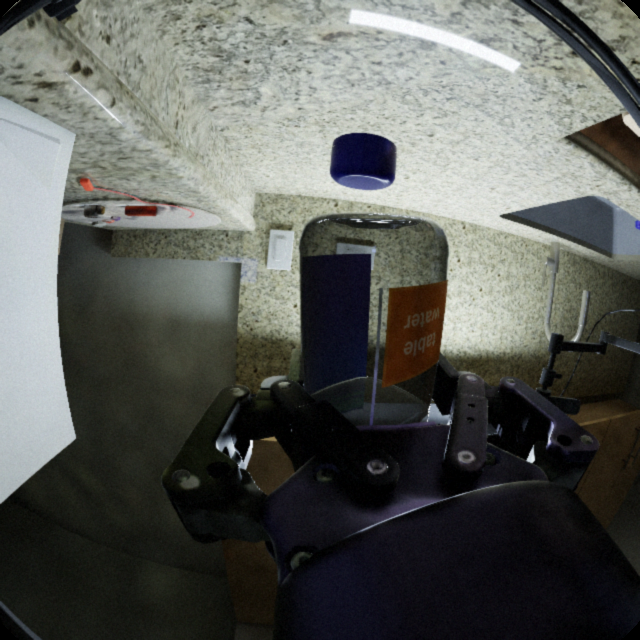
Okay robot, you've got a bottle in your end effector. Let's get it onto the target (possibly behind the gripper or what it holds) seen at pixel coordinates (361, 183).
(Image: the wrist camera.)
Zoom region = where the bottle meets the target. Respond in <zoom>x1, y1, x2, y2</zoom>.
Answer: <zoom>230, 160, 510, 440</zoom>
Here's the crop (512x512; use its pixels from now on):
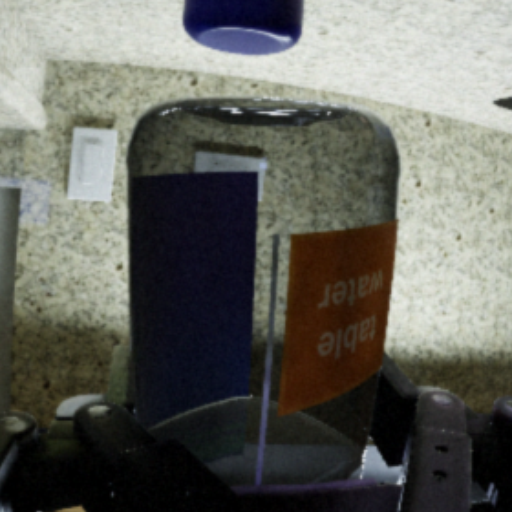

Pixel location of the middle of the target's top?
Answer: [240, 43]

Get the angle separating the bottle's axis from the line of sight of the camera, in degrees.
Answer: 87

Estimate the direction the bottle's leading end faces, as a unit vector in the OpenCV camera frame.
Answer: [0.00, -0.96, -0.29]

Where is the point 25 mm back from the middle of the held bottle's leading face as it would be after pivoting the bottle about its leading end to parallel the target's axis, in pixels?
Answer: [256, 200]

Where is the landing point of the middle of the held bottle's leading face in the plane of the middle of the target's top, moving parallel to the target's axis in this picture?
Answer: [270, 45]

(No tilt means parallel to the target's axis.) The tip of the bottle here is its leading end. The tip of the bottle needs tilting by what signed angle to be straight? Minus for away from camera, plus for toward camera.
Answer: -9°

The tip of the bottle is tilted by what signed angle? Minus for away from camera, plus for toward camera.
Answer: +9°

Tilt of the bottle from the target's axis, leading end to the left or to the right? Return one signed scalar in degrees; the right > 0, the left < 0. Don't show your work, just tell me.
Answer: -4

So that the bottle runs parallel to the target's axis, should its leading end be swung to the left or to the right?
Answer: right
